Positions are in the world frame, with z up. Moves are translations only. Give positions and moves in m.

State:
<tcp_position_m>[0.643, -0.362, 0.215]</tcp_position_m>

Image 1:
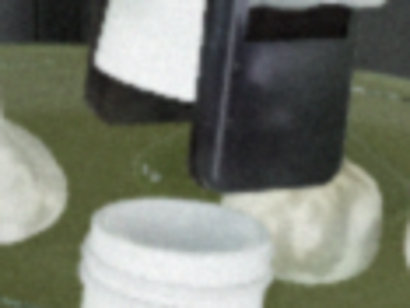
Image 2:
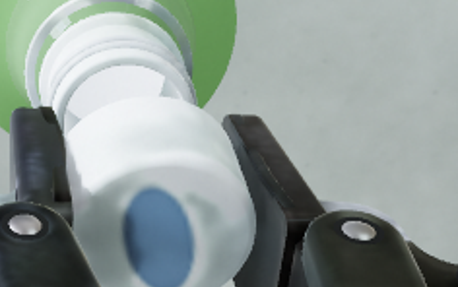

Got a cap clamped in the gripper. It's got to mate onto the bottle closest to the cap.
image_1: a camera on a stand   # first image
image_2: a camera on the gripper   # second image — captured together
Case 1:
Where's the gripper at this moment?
[0.643, -0.362, 0.215]

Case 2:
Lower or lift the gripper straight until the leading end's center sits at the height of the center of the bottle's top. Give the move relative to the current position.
[0.000, 0.000, -0.021]

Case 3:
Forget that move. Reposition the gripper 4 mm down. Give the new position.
[0.643, -0.362, 0.211]
